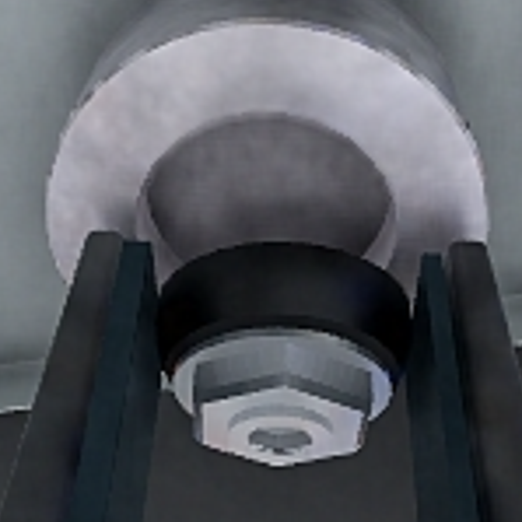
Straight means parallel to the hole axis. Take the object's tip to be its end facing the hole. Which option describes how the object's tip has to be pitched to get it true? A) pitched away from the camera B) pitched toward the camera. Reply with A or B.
A
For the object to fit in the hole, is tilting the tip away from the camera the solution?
Yes
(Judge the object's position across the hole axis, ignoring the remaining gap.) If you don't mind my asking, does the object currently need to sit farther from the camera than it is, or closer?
closer
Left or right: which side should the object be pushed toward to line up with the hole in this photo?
left
